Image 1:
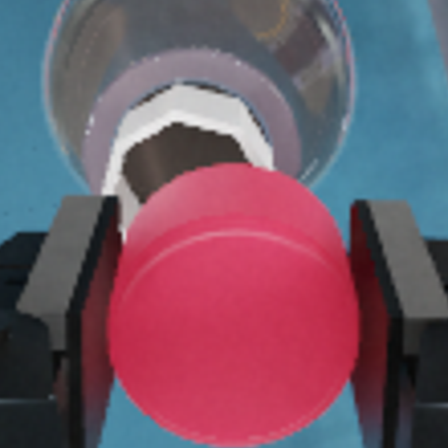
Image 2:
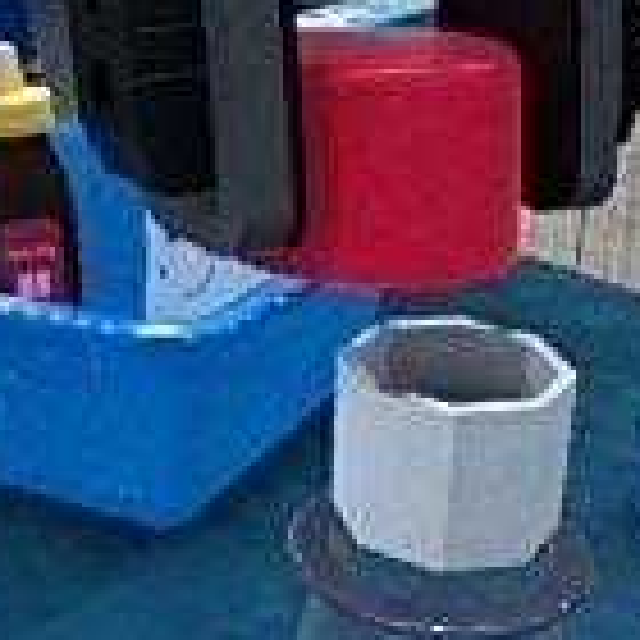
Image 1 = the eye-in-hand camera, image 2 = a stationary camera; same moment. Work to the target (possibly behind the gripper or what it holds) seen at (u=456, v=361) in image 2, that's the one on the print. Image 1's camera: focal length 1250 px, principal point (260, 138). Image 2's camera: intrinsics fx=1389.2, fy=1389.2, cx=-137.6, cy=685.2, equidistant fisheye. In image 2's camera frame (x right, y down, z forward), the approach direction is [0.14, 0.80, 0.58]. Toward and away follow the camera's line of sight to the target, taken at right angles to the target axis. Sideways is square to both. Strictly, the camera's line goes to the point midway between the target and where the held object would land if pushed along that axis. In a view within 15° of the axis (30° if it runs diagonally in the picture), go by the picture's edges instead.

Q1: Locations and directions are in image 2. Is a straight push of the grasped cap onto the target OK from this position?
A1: Not yet. Swing the grasped cap's tail end 2.1° towards the camera, pivoting on its leading end. Shift the grasped cap 9.3 mm right and 1.8 mm towards the camera. Then guide it straight on.
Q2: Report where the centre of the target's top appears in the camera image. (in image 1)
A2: (187, 196)
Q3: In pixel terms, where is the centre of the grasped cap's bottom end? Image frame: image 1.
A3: (233, 271)
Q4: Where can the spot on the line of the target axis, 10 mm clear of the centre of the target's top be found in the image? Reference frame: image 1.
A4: (184, 218)
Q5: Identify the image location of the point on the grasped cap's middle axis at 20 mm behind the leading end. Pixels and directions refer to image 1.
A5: (234, 339)
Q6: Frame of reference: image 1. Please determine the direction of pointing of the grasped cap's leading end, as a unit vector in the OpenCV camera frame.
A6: [-0.02, -0.29, 0.96]
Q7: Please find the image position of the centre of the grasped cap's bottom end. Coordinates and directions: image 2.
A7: (370, 241)
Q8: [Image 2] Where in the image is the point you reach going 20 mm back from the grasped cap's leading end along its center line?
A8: (364, 44)
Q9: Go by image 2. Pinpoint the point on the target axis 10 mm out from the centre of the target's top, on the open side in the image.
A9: (461, 269)
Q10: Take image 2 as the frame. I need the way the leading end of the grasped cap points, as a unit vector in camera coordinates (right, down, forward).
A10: [0.15, 0.83, 0.54]
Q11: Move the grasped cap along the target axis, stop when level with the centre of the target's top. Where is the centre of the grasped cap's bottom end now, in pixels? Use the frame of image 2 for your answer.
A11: (368, 347)
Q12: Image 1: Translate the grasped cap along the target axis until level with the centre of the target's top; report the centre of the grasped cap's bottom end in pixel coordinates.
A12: (233, 243)
